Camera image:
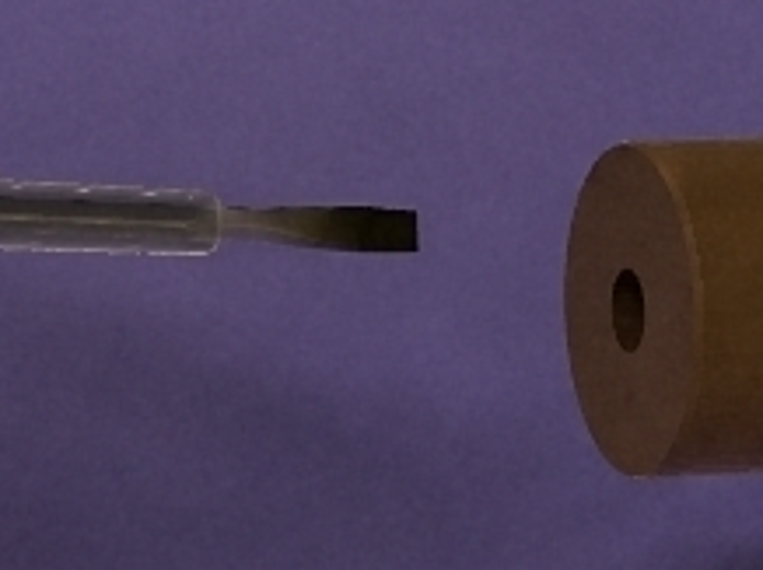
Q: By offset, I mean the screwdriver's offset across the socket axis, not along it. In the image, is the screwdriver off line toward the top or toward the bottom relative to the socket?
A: Toward the top

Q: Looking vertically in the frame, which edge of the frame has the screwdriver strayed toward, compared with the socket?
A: The top edge

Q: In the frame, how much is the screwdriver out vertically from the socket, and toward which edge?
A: 6 mm, toward the top edge

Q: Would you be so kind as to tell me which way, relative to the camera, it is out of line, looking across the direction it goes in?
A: Away from the camera

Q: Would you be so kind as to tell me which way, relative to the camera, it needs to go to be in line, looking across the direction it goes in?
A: Toward the camera

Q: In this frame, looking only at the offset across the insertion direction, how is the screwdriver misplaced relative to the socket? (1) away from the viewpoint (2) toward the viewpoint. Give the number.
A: 1

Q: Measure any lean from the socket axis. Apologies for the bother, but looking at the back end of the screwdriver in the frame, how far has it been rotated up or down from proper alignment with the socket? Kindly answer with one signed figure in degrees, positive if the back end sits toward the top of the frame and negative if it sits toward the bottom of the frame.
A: +4°
